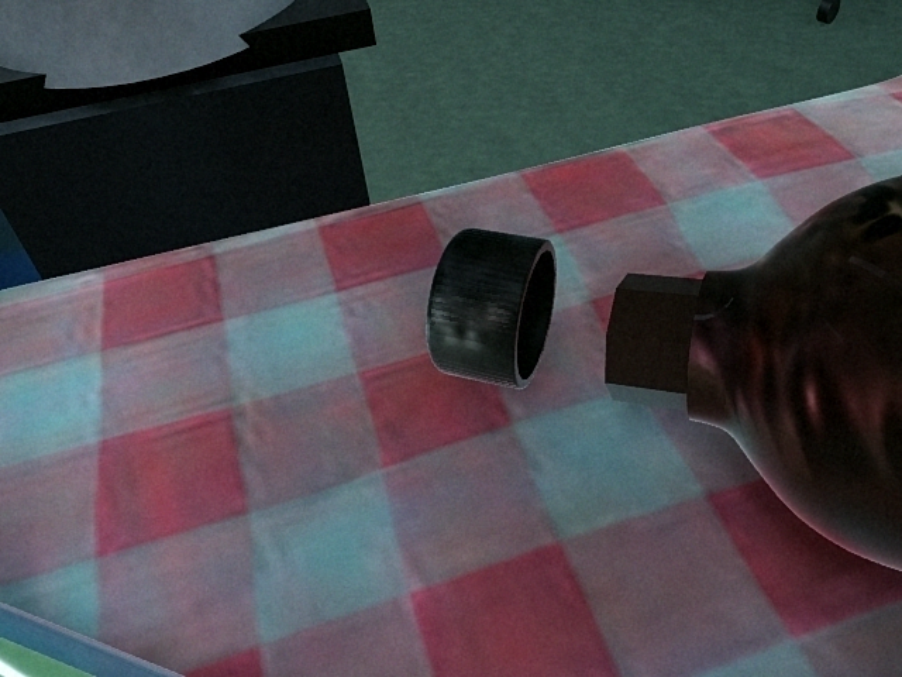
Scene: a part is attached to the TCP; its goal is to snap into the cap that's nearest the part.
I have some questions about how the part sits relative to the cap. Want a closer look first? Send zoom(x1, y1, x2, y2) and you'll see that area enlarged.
zoom(390, 60, 880, 550)
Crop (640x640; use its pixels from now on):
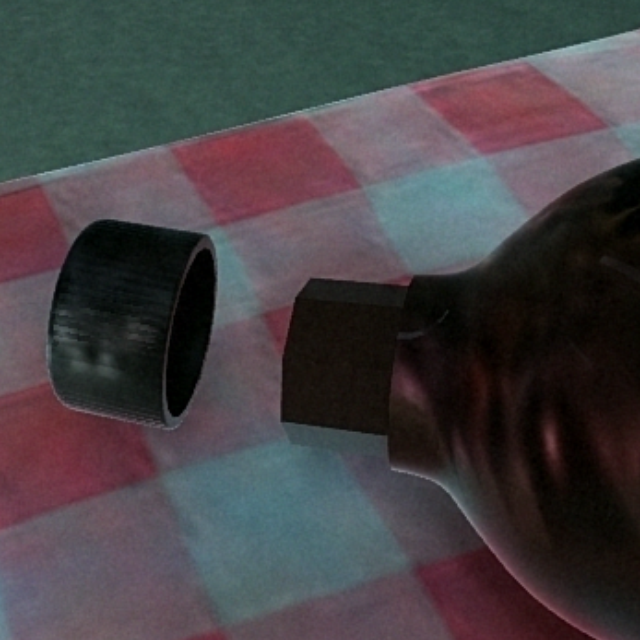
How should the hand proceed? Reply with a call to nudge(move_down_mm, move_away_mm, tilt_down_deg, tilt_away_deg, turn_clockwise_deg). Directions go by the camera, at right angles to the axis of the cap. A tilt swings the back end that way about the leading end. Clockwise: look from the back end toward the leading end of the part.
nudge(-1.1, -1.1, 4, 5, 0)
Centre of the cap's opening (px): (191, 333)
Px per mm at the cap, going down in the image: 7.0
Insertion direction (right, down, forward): [-0.93, -0.18, 0.31]
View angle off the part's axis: 78 deg
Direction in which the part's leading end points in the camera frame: [-0.91, -0.11, 0.40]
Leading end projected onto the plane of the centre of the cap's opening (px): (191, 340)
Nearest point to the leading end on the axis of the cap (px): (301, 353)
